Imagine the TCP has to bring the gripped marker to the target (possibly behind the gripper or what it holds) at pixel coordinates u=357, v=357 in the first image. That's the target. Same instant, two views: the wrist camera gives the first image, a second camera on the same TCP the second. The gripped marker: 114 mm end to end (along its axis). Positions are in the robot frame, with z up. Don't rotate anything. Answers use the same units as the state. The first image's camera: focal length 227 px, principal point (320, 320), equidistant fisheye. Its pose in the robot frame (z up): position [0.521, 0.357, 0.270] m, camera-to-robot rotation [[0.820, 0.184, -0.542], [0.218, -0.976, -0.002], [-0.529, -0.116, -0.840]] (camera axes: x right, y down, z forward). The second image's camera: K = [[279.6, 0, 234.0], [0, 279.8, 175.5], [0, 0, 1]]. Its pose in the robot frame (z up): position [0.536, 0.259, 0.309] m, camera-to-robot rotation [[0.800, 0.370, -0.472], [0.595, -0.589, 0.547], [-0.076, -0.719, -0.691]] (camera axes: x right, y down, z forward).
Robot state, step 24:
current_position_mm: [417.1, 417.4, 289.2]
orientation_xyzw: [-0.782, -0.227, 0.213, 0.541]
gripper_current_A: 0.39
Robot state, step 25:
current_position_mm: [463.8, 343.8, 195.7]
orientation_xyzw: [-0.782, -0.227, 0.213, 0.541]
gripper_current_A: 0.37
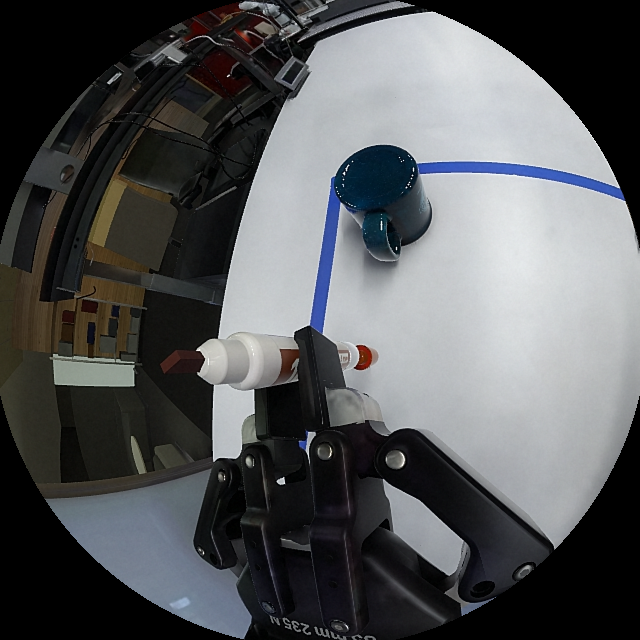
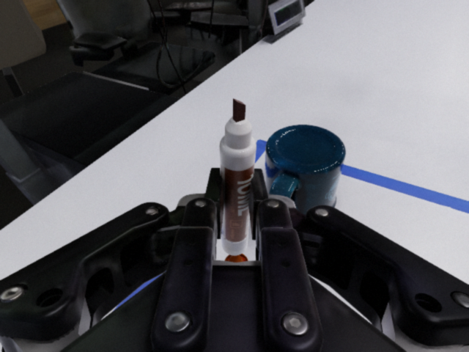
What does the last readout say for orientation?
[-0.782, -0.227, 0.213, 0.541]
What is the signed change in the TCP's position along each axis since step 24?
[46.7, -73.6, -93.5]
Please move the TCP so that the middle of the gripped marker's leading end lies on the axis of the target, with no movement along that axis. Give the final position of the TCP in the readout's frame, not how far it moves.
[464.3, 342.1, 195.7]
